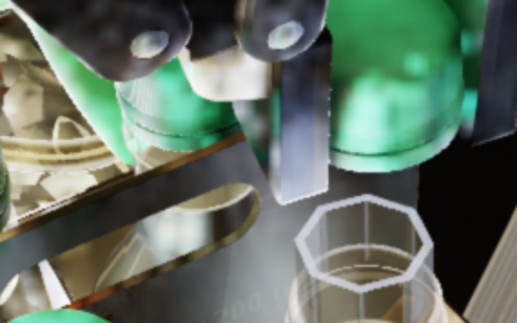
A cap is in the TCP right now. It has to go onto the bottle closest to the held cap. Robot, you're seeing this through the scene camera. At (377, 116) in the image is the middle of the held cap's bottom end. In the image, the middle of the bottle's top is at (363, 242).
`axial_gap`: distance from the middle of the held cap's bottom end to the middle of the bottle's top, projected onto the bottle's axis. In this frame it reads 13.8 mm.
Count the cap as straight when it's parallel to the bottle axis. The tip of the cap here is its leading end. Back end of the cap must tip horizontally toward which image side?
Right
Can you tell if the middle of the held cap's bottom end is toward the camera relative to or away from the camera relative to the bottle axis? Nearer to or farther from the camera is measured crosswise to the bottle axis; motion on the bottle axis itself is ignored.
away
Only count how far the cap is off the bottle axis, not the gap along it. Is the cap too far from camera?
Yes
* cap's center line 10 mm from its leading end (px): (374, 65)
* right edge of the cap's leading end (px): (462, 112)
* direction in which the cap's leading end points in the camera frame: [0.13, 0.71, 0.69]
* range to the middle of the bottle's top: 29.9 cm
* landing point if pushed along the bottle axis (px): (378, 182)
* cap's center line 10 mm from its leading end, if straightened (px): (376, 65)
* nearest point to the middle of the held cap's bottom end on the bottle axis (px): (362, 176)
